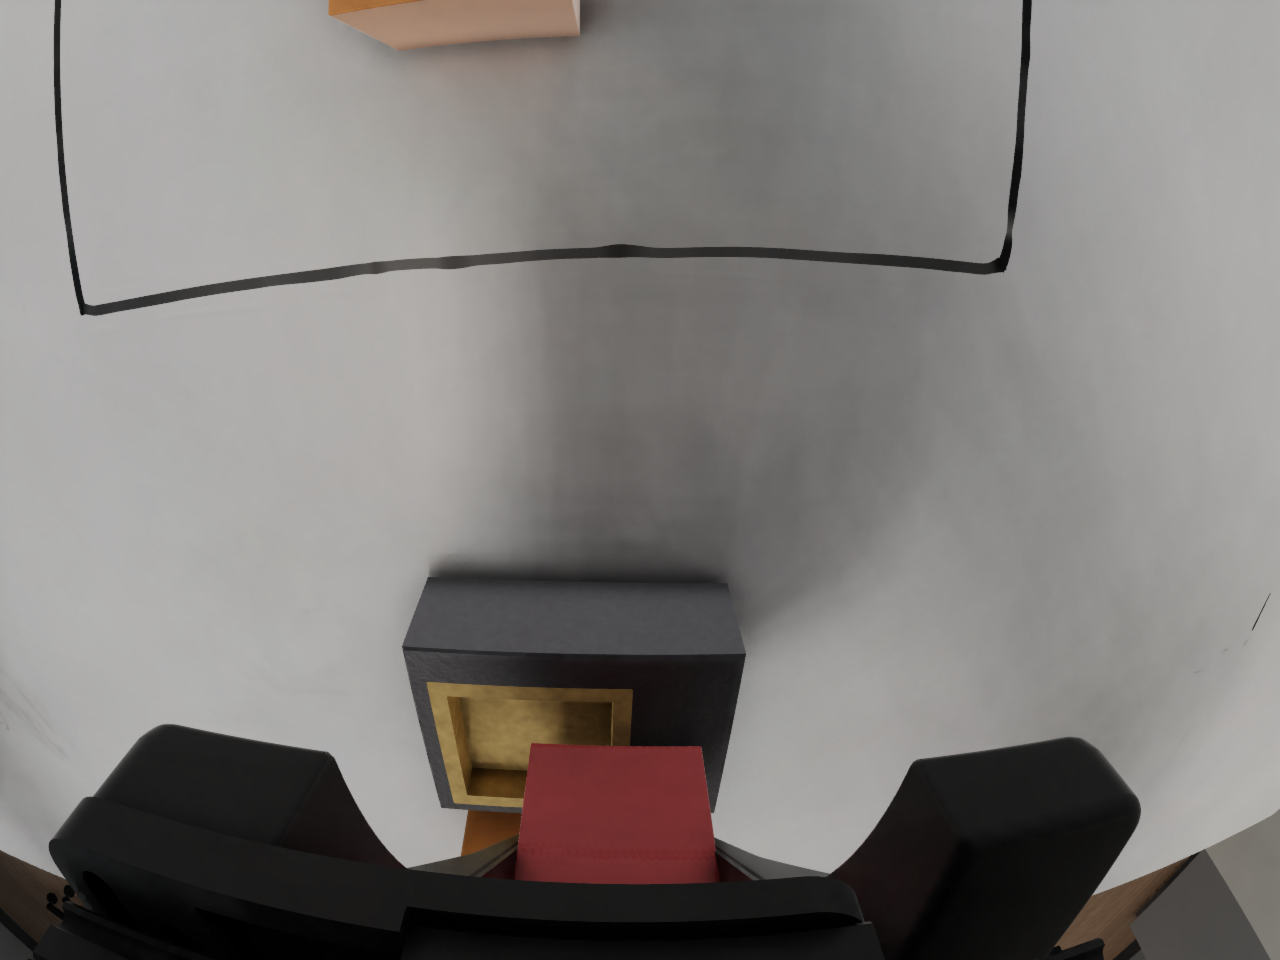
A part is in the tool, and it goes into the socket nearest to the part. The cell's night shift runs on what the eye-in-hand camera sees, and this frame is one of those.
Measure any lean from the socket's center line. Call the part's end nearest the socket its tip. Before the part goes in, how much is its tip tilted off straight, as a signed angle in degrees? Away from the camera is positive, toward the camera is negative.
+3°
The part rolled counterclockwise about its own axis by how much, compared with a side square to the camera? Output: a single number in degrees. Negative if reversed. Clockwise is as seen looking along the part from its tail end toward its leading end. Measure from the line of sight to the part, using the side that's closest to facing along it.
-1
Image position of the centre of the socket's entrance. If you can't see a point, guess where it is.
(533, 754)
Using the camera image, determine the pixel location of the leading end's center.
(614, 797)
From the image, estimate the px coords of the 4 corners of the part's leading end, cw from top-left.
(530, 742), (701, 745), (686, 841), (539, 839)
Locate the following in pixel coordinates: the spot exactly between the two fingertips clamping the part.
(610, 848)
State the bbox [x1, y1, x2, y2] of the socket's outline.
[446, 696, 613, 800]
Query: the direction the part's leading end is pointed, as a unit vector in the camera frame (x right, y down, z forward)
[-0.03, -0.40, 0.92]
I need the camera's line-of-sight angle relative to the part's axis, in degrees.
51°
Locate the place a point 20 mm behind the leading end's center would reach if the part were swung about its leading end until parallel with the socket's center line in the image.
(616, 864)
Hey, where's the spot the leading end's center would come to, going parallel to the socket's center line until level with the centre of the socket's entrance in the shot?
(613, 753)
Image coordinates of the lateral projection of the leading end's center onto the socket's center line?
(529, 798)
